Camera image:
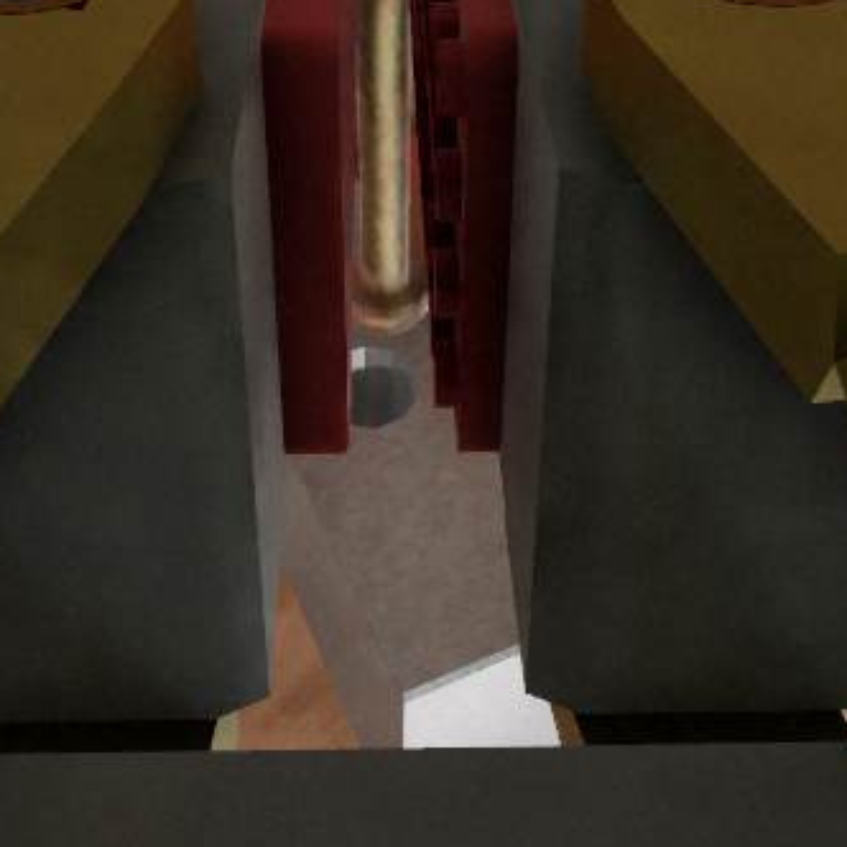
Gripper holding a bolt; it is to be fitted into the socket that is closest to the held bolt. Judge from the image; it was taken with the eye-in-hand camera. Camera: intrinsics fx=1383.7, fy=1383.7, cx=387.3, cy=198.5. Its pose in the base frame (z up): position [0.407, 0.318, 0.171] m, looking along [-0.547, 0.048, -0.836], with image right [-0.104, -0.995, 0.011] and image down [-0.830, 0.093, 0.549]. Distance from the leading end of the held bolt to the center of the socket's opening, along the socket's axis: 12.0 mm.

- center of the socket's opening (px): [369, 386]
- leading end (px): [385, 308]
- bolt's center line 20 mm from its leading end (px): [384, 149]
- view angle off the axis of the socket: 36 deg
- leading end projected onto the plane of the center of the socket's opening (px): [385, 381]
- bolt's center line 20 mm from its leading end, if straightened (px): [386, 162]
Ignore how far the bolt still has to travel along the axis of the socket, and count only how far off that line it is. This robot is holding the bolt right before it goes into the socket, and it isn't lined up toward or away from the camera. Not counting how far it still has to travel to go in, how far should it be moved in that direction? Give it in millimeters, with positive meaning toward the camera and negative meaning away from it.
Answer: +1 mm
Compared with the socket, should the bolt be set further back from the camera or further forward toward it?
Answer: Further forward
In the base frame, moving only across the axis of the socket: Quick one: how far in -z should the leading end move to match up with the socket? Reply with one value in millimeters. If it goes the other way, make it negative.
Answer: -1
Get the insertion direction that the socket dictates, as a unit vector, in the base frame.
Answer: [-0.97, 0.10, -0.22]
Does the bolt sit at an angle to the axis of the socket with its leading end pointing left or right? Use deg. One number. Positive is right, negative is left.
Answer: +1
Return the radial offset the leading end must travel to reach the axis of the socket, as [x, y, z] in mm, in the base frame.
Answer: [0.0, 1.7, 0.7]
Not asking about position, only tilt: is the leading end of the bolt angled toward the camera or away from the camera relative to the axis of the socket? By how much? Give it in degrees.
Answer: toward, 5 deg
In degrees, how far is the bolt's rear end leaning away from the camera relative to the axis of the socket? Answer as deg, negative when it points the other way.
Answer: +5
